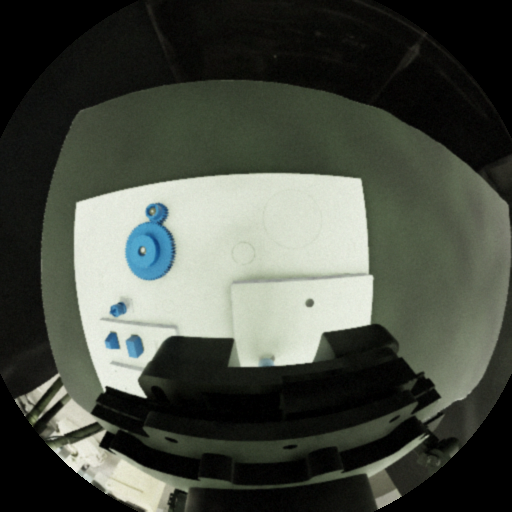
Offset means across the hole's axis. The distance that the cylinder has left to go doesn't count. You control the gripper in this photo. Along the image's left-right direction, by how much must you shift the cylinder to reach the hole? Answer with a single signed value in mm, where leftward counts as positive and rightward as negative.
-2 mm
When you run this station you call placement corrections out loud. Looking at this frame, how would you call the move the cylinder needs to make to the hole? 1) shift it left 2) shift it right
2
